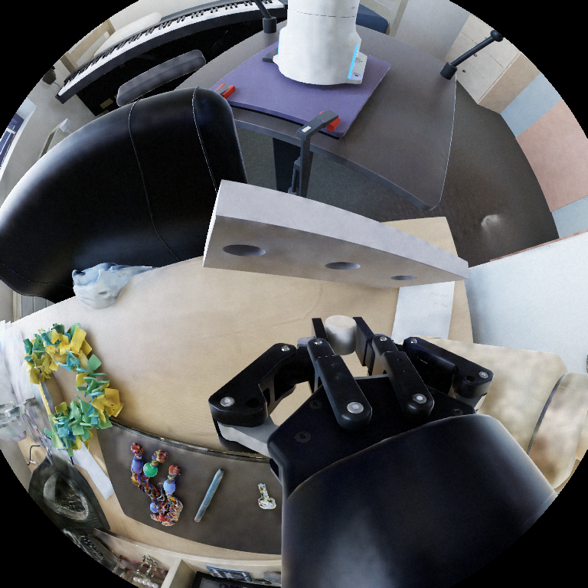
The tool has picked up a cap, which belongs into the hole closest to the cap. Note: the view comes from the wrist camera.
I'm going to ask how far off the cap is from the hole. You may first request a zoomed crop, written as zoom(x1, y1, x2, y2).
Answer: zoom(270, 220, 400, 350)
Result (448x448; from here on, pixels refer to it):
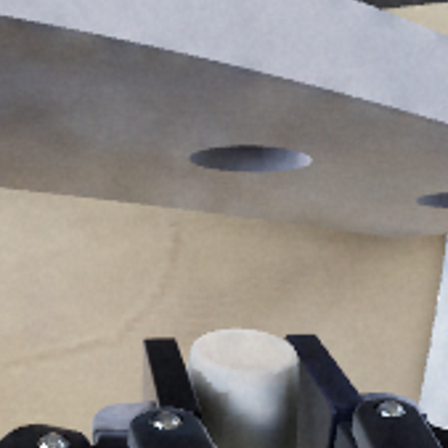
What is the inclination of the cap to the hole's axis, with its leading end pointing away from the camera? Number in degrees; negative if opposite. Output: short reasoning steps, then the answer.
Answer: If it were straight, the cap would be seen about 91° from end-on
It's seen about 114° from end-on
Its tail end leans 114 - 91 = 23° further from the camera, so its leading end points nearer to the camera
Answer: -23
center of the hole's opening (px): (250,160)
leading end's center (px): (245,348)
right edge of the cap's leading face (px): (298,352)
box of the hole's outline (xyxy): [189, 145, 311, 172]
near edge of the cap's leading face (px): (242,371)
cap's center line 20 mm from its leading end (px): (235,433)
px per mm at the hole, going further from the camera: 1.0
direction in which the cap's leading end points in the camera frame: [0.02, -0.95, -0.31]
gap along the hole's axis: 38.6 mm
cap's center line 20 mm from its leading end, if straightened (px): (240,446)
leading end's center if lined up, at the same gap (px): (245,348)
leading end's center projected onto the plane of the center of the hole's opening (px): (249,159)
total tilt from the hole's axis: 23°
